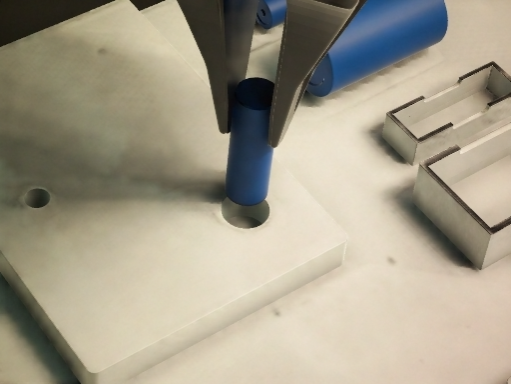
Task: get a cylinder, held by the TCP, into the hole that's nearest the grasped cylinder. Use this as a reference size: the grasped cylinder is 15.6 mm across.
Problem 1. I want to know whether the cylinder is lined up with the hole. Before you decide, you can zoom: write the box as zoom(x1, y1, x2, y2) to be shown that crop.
zoom(150, 50, 340, 240)
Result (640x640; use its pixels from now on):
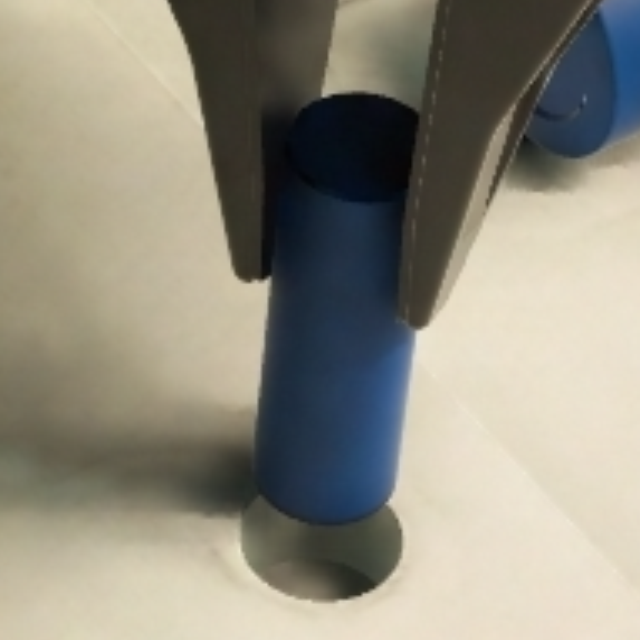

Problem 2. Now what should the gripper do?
Shift the cylinder 8 mm toward the camera. Then guide it straight in.
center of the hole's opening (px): [321, 537]
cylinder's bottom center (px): [324, 473]
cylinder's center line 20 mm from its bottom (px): [339, 344]
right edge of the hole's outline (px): [402, 544]
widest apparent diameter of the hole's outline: 162 px
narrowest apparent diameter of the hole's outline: 124 px
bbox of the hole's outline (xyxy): [240, 476, 401, 600]
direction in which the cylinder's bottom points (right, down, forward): [-0.08, 0.66, 0.75]
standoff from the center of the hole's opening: 2 mm
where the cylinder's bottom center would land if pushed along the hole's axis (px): [323, 483]
